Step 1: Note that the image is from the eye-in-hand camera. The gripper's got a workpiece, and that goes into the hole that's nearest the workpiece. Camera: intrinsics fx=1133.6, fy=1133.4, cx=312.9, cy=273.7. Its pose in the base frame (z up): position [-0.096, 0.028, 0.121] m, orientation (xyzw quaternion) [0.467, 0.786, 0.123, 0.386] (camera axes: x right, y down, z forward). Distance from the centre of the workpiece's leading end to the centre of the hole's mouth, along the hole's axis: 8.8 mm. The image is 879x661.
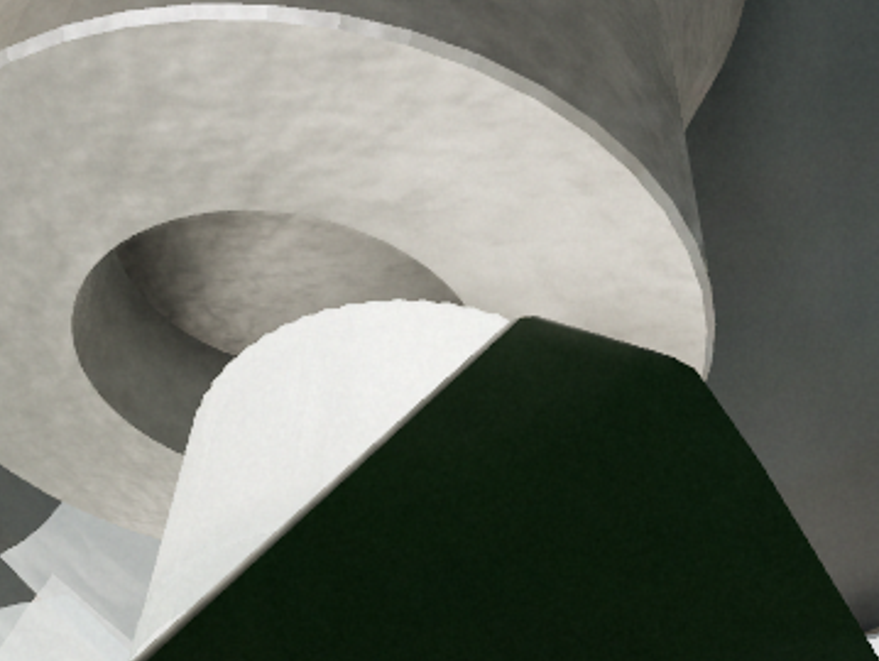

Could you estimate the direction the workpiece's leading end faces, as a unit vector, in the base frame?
[0.10, -0.39, -0.92]

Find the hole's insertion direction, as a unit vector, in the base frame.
[-0.01, -0.41, -0.91]

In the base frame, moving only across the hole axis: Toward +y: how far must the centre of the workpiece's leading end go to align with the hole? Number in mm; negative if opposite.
-8.9

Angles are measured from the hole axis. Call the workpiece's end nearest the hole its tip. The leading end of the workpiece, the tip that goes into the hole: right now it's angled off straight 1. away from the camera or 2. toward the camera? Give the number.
1

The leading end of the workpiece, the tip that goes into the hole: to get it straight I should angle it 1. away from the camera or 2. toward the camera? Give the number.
2

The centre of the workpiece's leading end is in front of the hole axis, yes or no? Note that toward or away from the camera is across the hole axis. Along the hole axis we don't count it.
yes

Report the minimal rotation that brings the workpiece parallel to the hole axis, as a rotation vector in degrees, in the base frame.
[-1, 6, -3]

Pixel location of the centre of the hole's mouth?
(277,364)

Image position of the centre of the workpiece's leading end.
(410,457)

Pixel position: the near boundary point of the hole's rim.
(284,212)

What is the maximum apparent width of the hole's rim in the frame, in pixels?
420 px

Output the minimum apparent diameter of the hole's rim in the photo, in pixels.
264 px

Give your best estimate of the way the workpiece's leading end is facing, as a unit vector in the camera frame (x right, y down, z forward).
[0.10, -0.65, 0.75]

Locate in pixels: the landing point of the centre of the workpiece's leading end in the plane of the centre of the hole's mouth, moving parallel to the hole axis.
(416,359)
